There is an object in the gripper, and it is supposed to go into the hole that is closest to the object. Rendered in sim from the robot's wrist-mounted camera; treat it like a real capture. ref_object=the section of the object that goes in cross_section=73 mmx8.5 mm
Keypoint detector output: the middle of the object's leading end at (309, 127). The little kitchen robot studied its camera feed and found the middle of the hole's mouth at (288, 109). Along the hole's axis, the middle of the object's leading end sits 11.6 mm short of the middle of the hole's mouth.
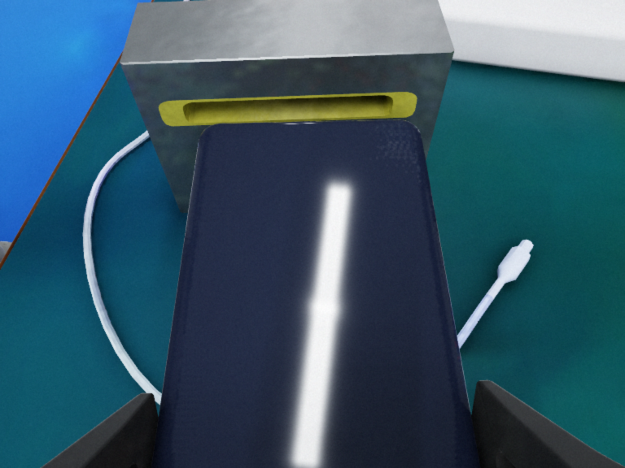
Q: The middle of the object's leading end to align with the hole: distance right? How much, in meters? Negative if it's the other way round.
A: -0.0072
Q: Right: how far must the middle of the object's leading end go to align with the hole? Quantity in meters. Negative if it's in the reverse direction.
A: -0.0072
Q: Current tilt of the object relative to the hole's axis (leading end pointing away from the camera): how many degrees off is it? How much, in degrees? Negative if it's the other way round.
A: -2.8
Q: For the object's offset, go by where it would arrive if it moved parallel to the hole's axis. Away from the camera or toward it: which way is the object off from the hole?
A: toward
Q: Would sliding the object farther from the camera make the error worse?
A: No
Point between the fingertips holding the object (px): (313, 408)
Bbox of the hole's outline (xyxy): [183, 95, 392, 122]
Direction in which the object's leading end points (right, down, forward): [-0.01, -0.85, 0.52]
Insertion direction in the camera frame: [-0.04, -0.83, 0.56]
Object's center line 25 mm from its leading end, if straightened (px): (312, 184)
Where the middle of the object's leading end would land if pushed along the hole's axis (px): (308, 104)
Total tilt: 3.0 degrees
